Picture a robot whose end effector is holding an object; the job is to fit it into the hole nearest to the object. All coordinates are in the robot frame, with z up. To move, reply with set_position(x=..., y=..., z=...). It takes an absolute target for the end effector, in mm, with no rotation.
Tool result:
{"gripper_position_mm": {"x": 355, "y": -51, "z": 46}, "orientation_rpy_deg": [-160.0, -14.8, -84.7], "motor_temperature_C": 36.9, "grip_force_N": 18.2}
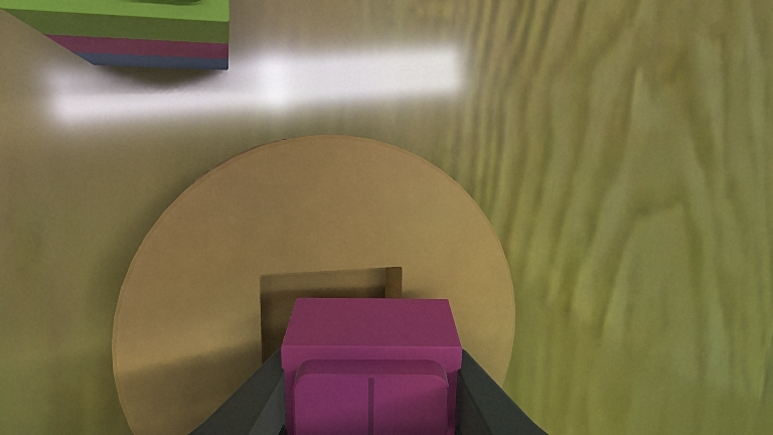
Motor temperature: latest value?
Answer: 36.9 C
